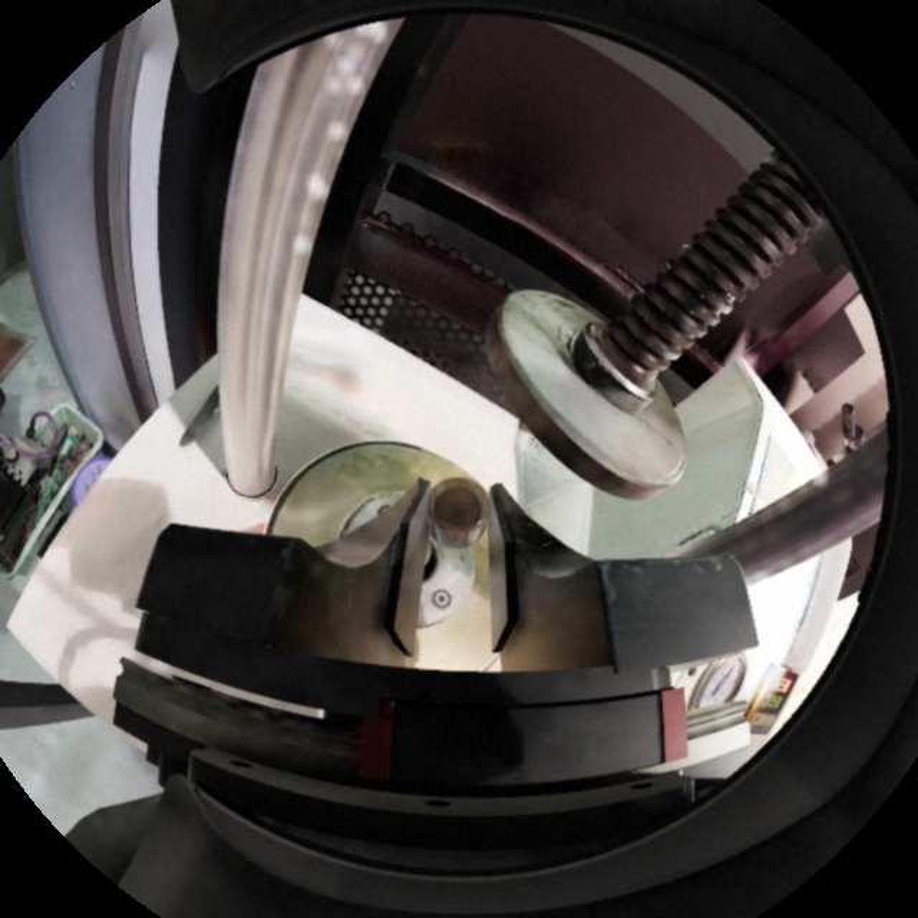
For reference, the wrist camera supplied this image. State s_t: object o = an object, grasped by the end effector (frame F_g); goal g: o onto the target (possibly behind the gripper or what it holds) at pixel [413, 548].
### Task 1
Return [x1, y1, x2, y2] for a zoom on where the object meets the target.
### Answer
[380, 460, 530, 610]
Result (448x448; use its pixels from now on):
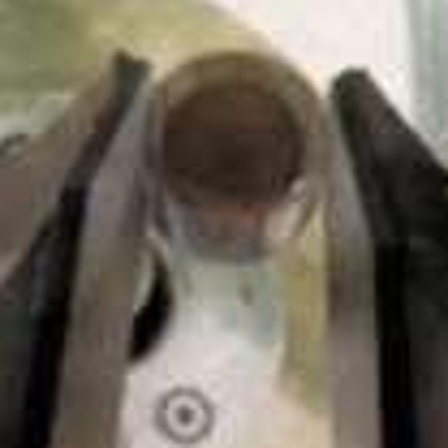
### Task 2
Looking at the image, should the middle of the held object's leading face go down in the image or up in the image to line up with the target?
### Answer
down
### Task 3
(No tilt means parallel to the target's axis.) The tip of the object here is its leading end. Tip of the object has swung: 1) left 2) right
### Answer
2
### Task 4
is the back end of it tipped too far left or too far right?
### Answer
left
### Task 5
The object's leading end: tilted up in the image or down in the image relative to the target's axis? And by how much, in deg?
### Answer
down, 2°
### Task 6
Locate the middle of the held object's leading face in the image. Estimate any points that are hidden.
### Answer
(231, 185)
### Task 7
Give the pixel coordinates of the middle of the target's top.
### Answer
(101, 263)
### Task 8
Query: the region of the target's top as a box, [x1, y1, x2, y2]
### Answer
[45, 209, 156, 320]
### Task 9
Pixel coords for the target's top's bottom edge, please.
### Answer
(98, 320)
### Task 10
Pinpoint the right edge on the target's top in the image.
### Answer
(156, 273)
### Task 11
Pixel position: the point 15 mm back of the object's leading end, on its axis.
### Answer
(233, 134)
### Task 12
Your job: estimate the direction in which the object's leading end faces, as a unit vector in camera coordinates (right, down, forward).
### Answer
[-0.02, 0.59, 0.81]
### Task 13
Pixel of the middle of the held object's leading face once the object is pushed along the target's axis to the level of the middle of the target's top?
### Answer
(155, 249)
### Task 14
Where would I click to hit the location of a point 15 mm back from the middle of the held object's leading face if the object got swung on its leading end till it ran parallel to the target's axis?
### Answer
(281, 143)
